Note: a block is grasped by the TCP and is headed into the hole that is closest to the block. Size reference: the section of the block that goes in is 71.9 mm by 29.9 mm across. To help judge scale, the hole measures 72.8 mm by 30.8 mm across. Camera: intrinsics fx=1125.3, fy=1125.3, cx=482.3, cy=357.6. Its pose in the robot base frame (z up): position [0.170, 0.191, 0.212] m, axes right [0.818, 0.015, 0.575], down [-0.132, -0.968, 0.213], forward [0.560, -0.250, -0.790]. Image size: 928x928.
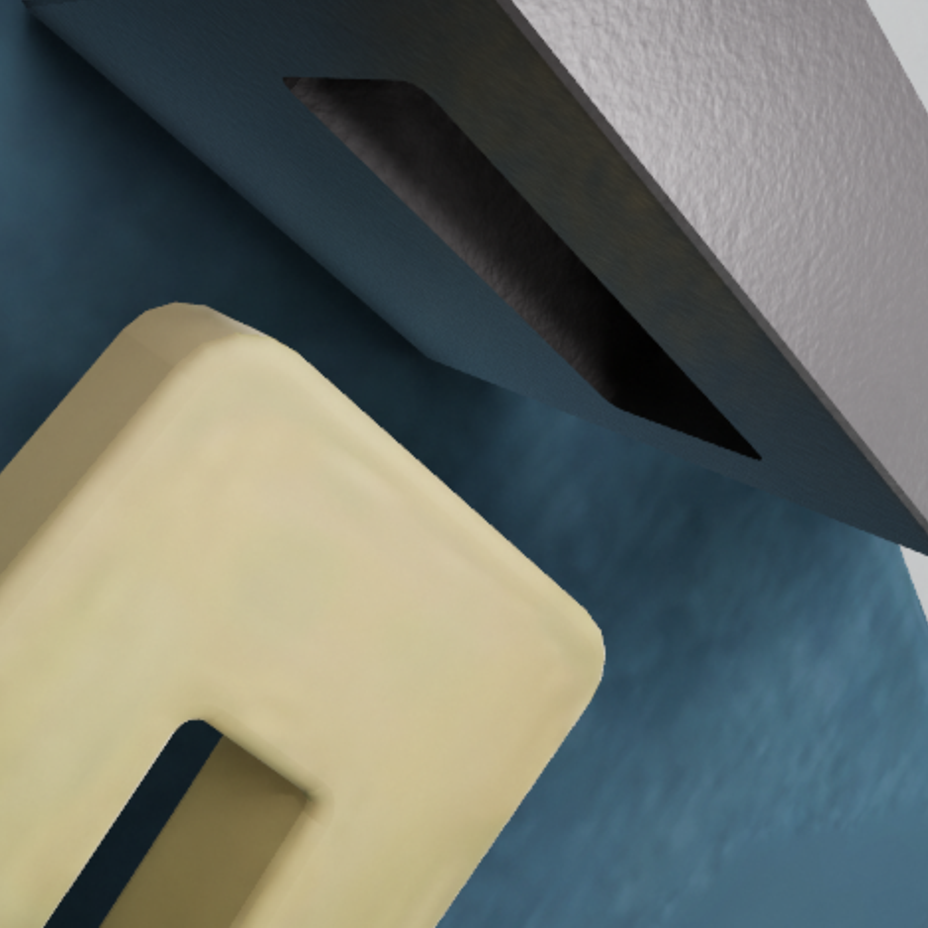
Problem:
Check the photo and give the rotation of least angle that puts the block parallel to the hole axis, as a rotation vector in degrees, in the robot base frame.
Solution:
[-2, 1, 4]
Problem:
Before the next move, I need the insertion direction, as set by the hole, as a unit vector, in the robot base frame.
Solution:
[0.67, 0.75, 0.00]
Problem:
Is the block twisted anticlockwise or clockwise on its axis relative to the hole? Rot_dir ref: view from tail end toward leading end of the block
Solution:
anticlockwise
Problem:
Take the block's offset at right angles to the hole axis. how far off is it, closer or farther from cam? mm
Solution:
farther, 10.4 mm
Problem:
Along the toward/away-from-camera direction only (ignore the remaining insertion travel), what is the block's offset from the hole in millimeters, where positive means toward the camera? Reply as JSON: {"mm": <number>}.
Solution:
{"mm": -10.4}
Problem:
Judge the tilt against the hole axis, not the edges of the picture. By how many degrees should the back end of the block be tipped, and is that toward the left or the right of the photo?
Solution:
4°, toward the right.
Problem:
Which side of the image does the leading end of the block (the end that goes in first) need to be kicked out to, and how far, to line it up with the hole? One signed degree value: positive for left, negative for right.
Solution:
4°
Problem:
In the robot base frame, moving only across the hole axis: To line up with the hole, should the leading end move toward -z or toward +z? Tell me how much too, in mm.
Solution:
+z, 8.5 mm
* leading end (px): (409, 466)
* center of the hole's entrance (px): (538, 283)
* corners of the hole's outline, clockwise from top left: (275, 76), (416, 81), (768, 464), (612, 406)
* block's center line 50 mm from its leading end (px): (146, 795)
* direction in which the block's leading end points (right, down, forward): [0.61, -0.76, 0.20]
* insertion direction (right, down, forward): [0.56, -0.81, 0.19]
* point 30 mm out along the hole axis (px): (399, 485)
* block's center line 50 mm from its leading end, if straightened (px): (171, 813)
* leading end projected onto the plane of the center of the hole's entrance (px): (524, 299)
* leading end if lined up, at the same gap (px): (414, 462)
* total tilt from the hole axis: 4 degrees
